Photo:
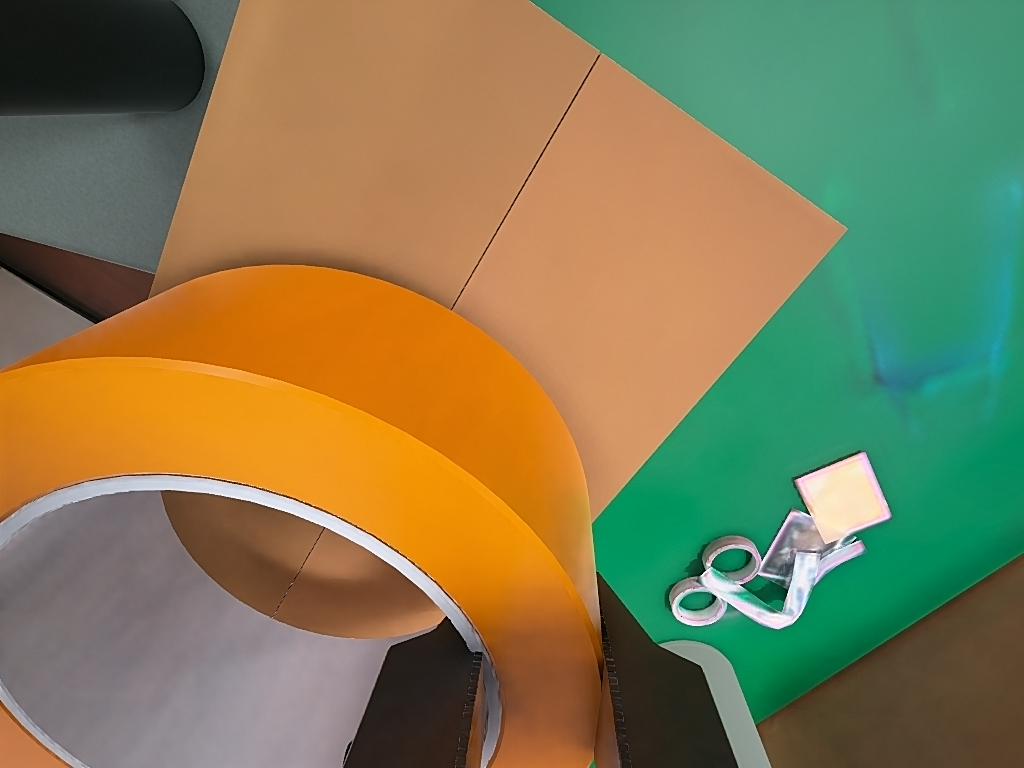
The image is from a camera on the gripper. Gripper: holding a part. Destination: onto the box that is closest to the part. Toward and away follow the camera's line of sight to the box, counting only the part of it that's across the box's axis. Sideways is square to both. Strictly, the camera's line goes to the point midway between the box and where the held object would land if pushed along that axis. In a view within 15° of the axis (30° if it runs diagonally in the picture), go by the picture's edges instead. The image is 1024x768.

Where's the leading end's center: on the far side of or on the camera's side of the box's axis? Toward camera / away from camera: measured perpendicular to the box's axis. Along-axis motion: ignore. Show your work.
Leading end at (333, 515), box at (355, 474)
Gap along the axis ≈ 24.4 mm
Pushed straight on, it lands at (365, 453)
Its miss has a component of 22.6 px towards the camera
Scale that way ≈ 3.1 px/mm
Offset = 22.6 / 3.1 = 7.3 mm
Answer: Camera's side
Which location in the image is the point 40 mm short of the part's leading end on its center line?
(244, 682)
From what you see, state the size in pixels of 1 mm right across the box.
3.9
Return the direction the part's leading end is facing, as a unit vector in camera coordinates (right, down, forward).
[0.06, -0.44, 0.90]
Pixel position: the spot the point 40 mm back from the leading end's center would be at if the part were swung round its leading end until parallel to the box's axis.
(247, 683)
